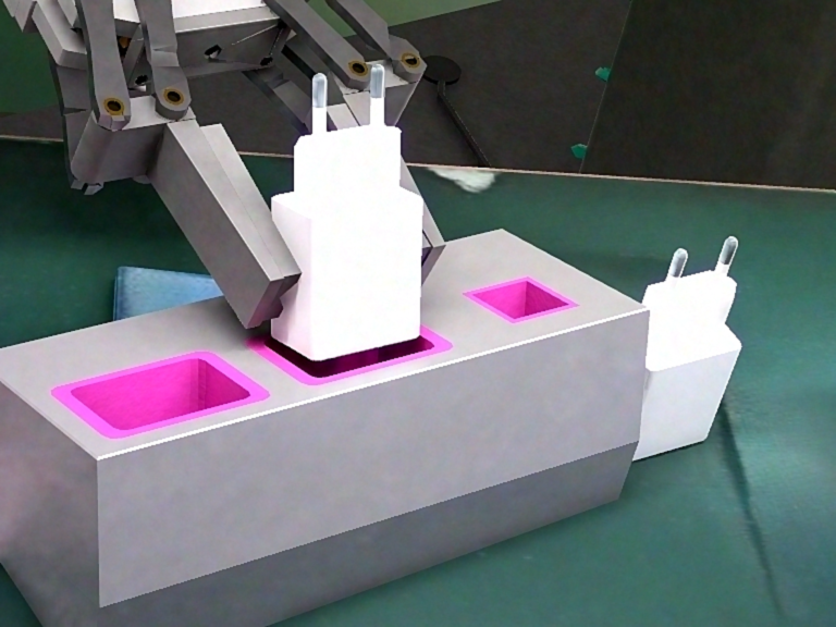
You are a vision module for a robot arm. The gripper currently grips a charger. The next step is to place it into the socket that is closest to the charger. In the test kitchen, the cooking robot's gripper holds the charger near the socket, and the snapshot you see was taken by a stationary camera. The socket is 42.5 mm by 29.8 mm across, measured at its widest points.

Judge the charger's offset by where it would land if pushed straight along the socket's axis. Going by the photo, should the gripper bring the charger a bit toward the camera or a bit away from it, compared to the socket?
A bit toward the camera, 2.4 mm.
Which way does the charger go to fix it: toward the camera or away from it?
Toward the camera, 2.4 mm.
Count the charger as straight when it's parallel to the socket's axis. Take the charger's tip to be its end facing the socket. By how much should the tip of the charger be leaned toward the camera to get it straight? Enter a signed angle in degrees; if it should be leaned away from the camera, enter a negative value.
-3°
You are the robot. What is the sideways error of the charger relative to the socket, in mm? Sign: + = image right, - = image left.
-1.2 mm
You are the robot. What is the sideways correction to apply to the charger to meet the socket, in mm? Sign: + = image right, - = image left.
+1.2 mm
